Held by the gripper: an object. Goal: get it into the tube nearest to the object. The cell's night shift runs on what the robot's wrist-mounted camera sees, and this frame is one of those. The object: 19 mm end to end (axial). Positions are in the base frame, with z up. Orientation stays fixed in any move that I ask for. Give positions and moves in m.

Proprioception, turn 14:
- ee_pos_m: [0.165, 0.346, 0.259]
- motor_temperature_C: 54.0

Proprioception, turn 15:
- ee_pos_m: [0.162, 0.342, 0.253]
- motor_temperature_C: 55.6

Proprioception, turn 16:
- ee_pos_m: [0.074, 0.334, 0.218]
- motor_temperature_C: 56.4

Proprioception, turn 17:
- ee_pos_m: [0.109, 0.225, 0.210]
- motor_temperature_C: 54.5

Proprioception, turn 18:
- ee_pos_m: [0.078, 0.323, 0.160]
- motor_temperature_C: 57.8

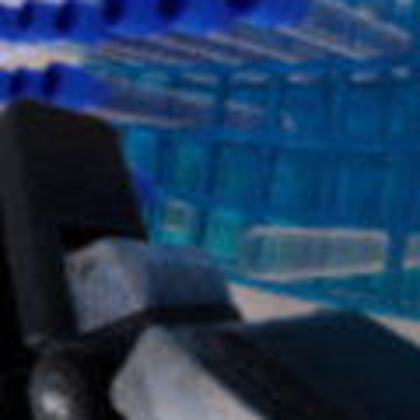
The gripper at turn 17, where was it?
[0.109, 0.225, 0.210]
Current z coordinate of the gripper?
0.160
